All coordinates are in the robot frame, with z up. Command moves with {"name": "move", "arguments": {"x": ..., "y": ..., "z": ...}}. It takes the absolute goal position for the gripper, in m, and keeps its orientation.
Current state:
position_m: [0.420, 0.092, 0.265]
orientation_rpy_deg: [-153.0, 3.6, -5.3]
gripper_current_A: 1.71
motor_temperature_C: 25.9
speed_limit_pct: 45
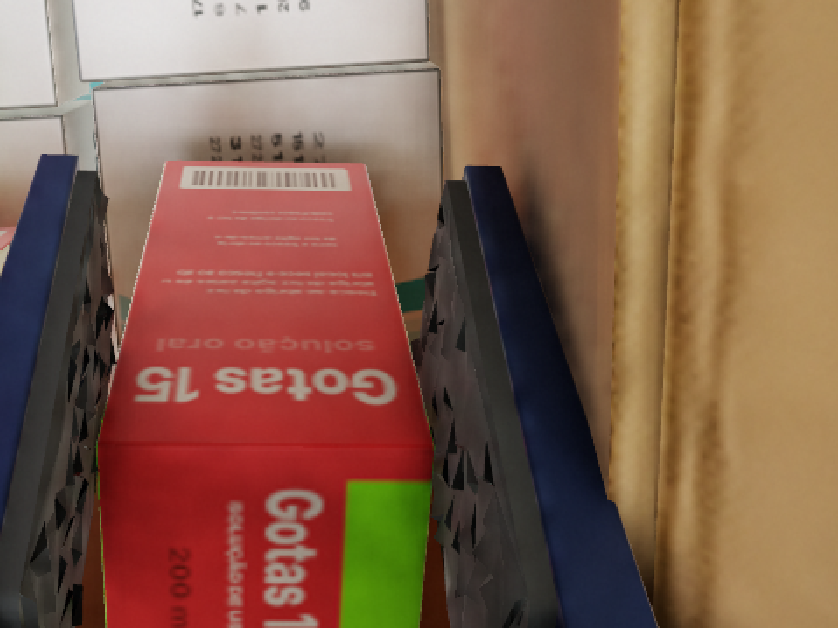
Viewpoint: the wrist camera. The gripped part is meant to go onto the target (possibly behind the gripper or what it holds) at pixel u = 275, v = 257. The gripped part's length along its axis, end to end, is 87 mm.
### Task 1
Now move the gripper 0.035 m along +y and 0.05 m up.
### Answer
{"name": "move", "arguments": {"x": 0.420, "y": 0.127, "z": 0.315}}
